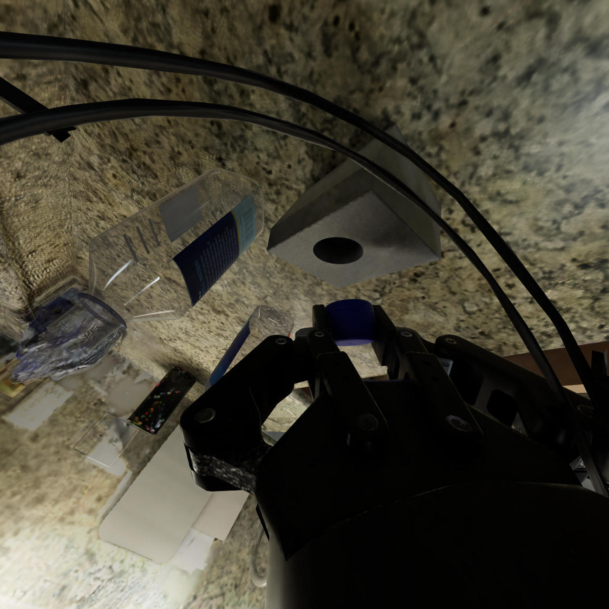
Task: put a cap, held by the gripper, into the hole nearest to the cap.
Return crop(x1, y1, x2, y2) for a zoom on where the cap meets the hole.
crop(220, 200, 410, 390)
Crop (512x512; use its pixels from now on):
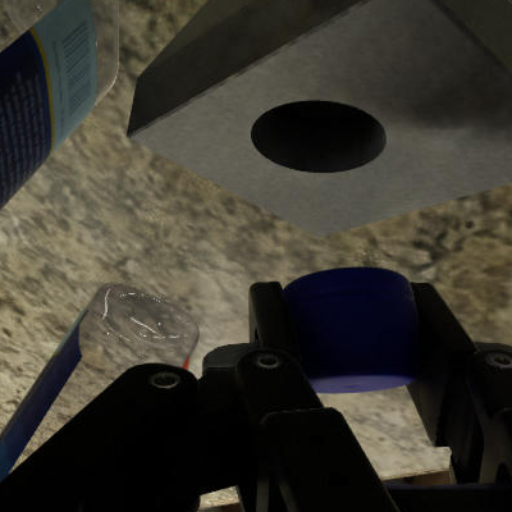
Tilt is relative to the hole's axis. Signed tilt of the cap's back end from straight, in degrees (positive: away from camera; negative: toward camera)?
+2.7°
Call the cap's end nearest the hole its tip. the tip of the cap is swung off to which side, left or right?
left
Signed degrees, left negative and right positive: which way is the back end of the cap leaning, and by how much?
+8.8°
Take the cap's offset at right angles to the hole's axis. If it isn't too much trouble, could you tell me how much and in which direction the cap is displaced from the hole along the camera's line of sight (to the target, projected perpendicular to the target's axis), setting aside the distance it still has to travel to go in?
9.1 mm away from the camera
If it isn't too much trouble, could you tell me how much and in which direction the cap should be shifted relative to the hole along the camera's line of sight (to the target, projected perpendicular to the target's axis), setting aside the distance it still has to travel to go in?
9.1 mm toward the camera
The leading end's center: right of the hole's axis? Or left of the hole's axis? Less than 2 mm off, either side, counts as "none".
right
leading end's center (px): (344, 285)
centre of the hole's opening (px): (317, 139)
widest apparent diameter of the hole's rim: 136 px
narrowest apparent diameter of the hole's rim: 72 px
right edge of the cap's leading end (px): (408, 280)
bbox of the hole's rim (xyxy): [250, 100, 386, 173]
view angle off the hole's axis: 58.5 deg
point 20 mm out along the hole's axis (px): (311, 215)
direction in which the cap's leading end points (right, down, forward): [-0.04, -0.95, 0.30]
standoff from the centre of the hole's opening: 33.0 mm
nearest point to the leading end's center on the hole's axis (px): (307, 268)
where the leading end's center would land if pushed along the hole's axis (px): (351, 160)
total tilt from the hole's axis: 9.1 deg
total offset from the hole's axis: 12.5 mm
